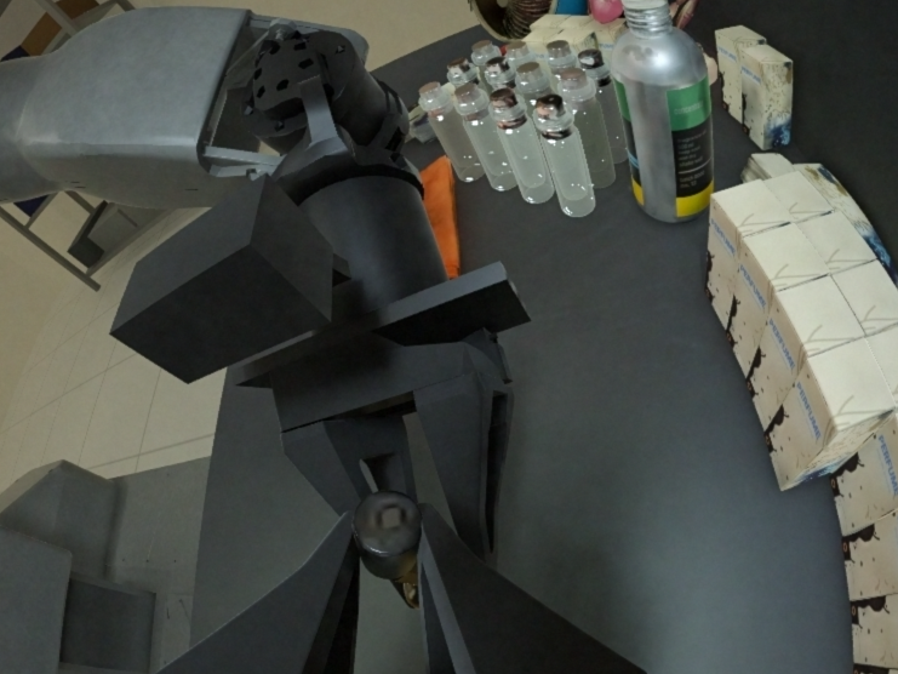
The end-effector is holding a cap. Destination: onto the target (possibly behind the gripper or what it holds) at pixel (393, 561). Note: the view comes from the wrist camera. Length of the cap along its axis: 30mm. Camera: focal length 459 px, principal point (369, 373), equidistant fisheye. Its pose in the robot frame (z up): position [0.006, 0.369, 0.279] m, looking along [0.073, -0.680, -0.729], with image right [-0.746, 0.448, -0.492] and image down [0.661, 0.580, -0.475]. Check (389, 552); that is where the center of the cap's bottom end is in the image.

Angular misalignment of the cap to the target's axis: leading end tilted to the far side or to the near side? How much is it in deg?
24.1° to the far side
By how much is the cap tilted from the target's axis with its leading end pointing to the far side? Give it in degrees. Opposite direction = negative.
24.1
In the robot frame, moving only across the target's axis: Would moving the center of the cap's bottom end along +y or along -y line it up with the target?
+y
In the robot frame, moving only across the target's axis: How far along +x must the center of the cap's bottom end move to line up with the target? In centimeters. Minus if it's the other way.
0.18
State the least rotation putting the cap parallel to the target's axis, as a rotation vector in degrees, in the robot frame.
[11, 24, 0]
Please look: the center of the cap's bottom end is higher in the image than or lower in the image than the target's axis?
Higher
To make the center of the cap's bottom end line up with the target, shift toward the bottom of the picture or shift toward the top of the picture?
Down
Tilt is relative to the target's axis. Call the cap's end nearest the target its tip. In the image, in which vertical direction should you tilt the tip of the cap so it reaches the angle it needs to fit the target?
Up
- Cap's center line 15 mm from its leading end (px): (388, 538)
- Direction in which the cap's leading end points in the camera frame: [0.05, 0.59, 0.81]
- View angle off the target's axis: 28.1°
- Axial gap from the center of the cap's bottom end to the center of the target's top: 0.47 cm
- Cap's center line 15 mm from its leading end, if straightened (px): (361, 543)
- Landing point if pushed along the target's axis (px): (396, 555)
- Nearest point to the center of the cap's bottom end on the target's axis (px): (385, 558)
